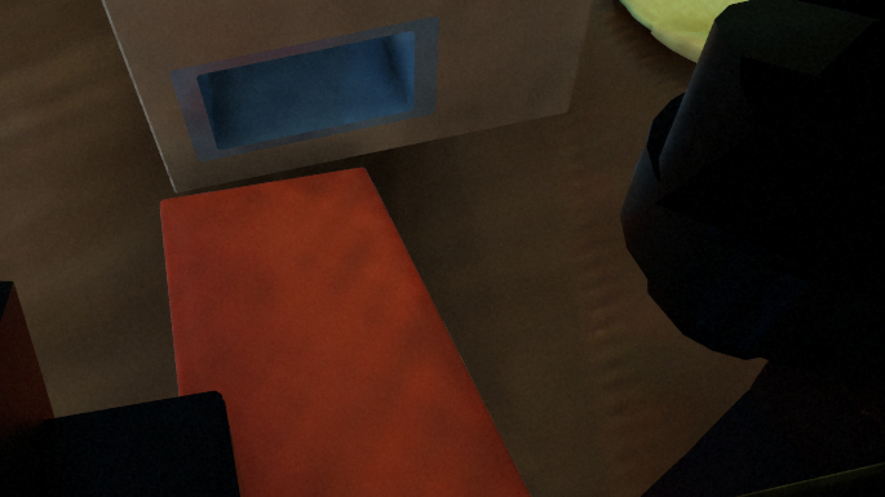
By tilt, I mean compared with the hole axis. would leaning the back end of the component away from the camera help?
yes
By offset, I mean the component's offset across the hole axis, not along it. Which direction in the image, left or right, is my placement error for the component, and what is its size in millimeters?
Left, 10 mm
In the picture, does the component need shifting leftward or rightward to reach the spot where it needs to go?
It needs shifting rightward.
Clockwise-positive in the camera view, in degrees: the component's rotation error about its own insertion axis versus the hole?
7°
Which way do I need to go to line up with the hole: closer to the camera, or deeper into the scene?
Closer to the camera.
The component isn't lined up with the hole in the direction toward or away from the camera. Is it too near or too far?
Too far
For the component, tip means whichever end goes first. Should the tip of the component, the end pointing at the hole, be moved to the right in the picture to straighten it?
Yes
